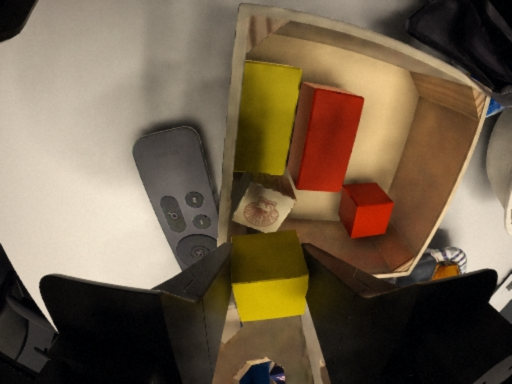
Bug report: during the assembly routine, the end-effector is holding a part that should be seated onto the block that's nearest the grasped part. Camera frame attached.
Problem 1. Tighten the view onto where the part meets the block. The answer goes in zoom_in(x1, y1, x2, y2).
zoom_in(180, 120, 370, 310)
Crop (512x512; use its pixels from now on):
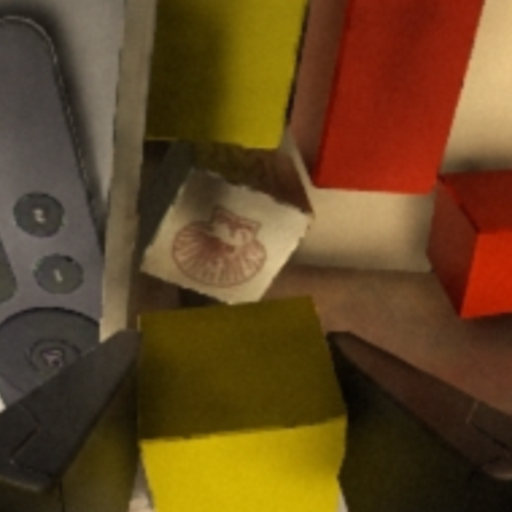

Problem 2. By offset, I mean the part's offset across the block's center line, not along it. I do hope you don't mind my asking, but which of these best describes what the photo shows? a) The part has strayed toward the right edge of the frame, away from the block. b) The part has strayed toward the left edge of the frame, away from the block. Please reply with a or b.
b

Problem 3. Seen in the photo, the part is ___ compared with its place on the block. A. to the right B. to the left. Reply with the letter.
B

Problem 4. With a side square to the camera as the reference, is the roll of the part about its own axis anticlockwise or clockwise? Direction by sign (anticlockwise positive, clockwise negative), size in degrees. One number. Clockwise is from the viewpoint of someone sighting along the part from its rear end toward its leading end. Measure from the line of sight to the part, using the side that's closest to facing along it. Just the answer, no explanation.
-3

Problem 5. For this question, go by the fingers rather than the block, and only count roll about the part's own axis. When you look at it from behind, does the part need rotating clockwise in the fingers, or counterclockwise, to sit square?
clockwise

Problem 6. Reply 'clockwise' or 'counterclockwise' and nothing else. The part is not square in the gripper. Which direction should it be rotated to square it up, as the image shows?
clockwise

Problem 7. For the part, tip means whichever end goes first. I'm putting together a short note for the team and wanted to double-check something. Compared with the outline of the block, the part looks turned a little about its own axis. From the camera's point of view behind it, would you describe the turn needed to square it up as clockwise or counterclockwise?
Clockwise

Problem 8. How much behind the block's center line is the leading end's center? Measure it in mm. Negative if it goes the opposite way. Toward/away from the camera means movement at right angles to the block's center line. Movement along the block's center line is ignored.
1.9

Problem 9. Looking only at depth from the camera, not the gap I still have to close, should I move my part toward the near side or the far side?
Toward the near side.
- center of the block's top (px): (225, 244)
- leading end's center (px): (230, 363)
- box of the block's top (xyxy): [134, 164, 318, 312]
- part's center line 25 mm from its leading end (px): (246, 478)
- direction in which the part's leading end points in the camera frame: [-0.07, -0.52, 0.85]
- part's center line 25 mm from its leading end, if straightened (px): (244, 477)
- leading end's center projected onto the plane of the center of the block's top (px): (215, 253)
